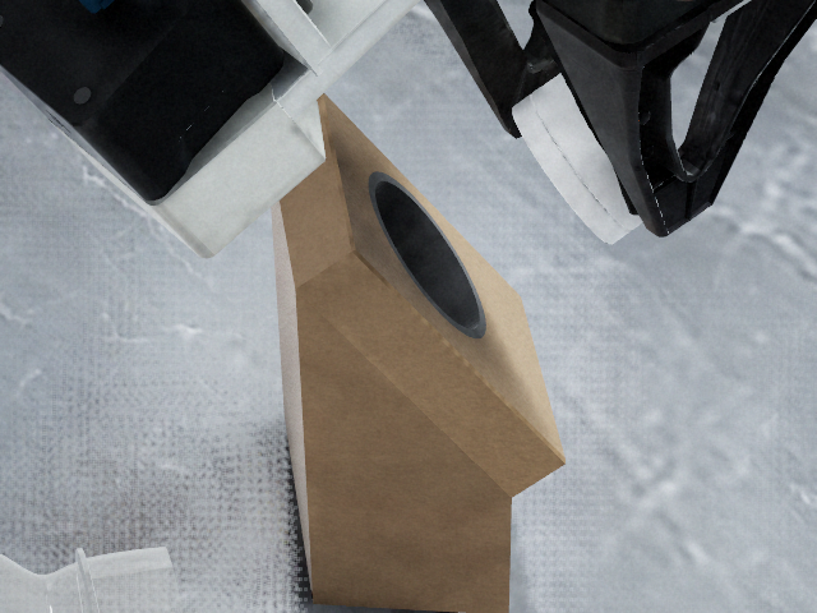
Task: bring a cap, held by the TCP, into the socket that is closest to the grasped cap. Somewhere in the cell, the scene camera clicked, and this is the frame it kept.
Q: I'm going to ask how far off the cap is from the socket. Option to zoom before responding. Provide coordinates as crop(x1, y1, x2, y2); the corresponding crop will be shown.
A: crop(190, 70, 610, 490)
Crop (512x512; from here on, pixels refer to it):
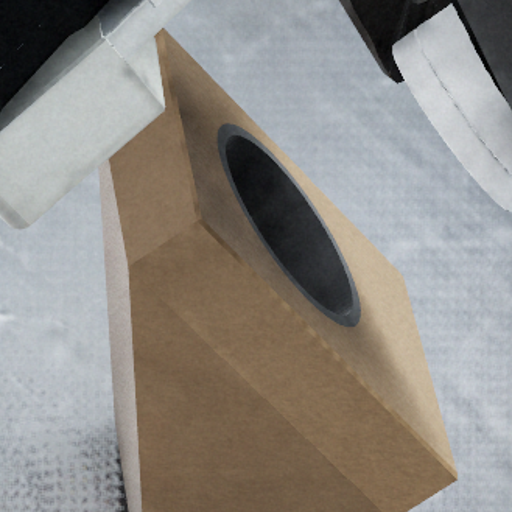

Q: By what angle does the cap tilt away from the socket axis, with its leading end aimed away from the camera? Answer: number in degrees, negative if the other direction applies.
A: -5

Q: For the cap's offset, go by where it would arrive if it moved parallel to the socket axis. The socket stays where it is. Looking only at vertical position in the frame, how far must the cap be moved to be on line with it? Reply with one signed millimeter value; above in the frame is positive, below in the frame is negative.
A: +2 mm

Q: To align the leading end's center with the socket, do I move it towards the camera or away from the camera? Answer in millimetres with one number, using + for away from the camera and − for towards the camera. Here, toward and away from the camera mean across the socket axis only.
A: 20

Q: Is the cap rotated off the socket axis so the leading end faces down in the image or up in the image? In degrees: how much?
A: 2° down

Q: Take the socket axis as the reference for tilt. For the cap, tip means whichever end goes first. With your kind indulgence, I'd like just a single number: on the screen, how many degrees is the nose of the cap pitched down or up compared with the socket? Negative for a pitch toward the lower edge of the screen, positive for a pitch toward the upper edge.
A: -2°

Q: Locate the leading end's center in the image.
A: (453, 129)

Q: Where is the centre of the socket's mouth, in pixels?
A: (289, 224)

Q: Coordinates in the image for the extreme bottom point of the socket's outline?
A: (348, 313)

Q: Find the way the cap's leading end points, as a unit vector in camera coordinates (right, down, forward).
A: [-0.79, 0.57, 0.20]

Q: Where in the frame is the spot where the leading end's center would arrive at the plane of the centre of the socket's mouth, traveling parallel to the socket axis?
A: (266, 253)
